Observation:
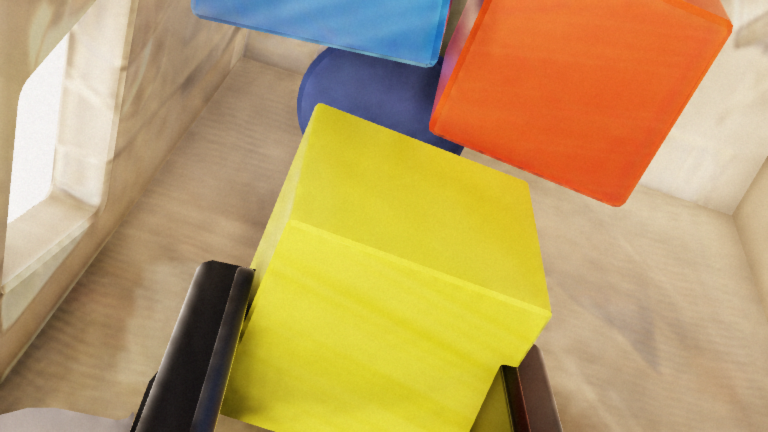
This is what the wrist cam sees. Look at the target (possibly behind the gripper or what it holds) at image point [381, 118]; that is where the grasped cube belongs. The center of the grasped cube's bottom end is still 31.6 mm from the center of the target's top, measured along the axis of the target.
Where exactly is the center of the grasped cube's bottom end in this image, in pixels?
(383, 228)
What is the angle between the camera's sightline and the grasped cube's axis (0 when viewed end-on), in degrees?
34 degrees
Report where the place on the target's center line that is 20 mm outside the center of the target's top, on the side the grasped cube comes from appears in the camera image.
(361, 178)
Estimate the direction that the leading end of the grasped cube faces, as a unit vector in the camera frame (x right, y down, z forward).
[0.05, -0.55, 0.83]
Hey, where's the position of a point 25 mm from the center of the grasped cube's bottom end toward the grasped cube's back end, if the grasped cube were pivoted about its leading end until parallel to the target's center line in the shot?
(350, 348)
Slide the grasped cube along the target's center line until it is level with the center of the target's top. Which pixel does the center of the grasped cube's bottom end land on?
(411, 124)
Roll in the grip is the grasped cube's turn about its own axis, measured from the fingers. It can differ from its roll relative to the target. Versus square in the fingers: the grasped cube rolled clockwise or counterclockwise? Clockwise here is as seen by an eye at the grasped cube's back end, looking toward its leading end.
clockwise
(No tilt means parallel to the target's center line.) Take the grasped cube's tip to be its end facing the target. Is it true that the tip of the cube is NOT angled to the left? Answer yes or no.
no
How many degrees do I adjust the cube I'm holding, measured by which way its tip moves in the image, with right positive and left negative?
6°
